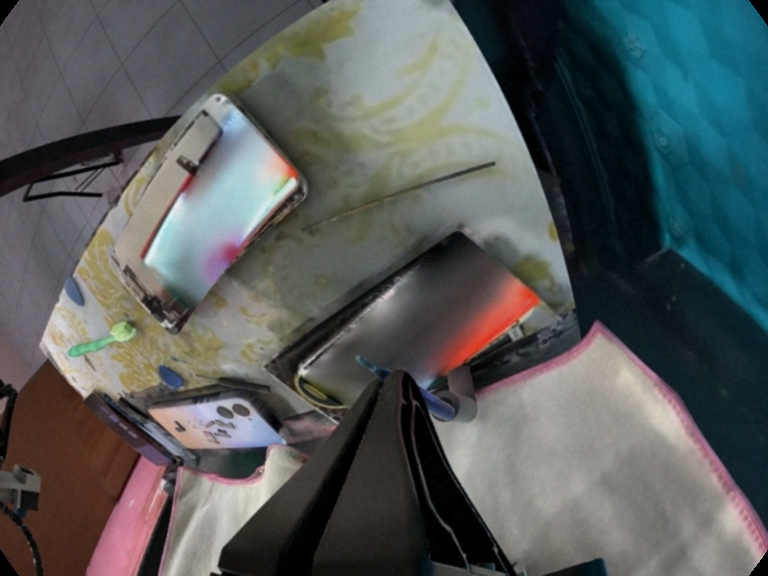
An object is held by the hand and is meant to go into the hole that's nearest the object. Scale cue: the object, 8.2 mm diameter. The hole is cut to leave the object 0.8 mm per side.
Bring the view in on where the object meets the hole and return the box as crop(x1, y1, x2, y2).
crop(390, 350, 490, 450)
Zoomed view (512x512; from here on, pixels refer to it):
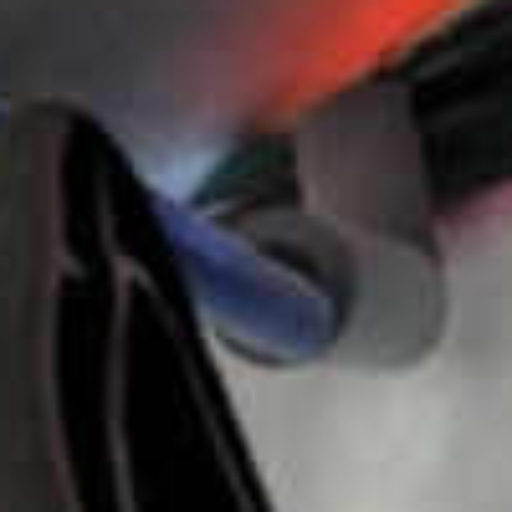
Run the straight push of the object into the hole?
No. Tilt the object's tail end 6.9 deg toward the bottom of the picture, pivoting on its leading end. Shift the object 3.2 mm toward the top of the picture and 3.3 mm away from the viewer. Then slide it straight in.
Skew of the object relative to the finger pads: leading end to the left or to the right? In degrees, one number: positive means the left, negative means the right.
+2.6
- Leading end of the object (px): (294, 322)
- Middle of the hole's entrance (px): (276, 287)
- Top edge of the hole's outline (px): (286, 241)
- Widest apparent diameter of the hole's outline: 95 px
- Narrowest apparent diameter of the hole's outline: 87 px
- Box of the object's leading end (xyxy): [257, 284, 332, 359]
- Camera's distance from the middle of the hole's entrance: 17.4 cm
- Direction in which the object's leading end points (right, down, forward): [0.45, 0.50, 0.74]
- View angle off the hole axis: 20.2 deg
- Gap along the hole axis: 1.7 mm
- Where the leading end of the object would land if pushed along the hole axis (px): (300, 322)
